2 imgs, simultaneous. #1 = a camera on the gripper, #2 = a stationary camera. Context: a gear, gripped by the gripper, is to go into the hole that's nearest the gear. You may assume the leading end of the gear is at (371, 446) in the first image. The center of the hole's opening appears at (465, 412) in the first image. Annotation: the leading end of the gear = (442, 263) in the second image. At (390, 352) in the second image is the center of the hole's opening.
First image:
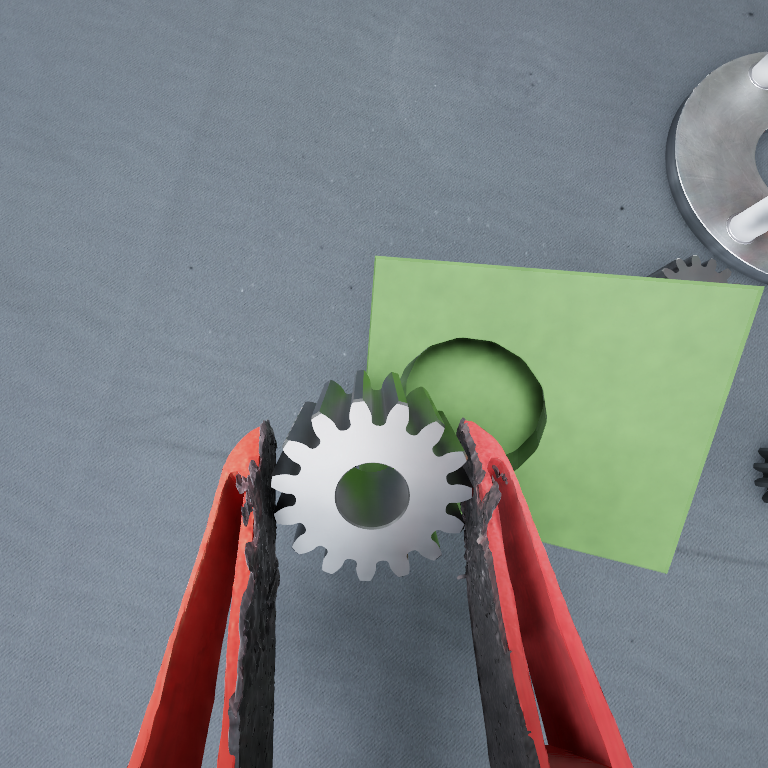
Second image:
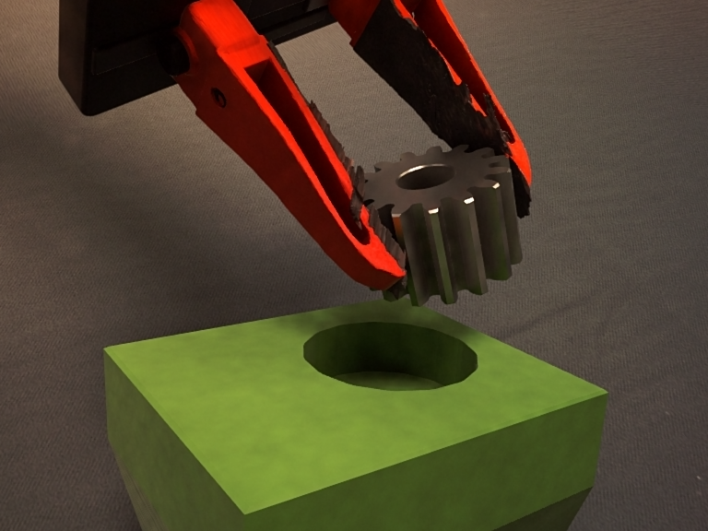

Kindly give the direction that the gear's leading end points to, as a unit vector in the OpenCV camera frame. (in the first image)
[-0.04, -0.26, 0.96]

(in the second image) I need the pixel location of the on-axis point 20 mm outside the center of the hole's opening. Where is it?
(395, 276)

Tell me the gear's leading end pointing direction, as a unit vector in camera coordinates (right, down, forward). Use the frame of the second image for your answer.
[0.22, 0.86, 0.46]

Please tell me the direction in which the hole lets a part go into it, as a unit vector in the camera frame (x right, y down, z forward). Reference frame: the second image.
[-0.05, 0.96, 0.27]

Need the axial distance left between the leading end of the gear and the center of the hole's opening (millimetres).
19

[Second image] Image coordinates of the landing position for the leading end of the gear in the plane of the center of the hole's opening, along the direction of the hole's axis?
(436, 328)

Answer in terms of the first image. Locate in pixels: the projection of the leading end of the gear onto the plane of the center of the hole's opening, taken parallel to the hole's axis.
(391, 423)

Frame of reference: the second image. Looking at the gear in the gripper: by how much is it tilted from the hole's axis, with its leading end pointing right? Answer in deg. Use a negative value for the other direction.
+14

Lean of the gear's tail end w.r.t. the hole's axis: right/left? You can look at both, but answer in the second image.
Left

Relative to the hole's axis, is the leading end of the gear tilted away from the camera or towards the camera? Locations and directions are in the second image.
Away

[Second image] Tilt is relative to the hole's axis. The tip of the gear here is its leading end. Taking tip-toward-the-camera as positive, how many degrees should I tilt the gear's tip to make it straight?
14 degrees

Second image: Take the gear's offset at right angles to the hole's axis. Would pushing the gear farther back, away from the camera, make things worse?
Yes

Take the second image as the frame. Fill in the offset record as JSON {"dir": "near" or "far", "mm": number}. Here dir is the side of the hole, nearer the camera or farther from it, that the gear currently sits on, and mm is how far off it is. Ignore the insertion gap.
{"dir": "far", "mm": 20}

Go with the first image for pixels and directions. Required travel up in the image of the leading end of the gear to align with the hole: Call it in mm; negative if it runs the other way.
+6

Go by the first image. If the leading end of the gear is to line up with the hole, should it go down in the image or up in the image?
Up
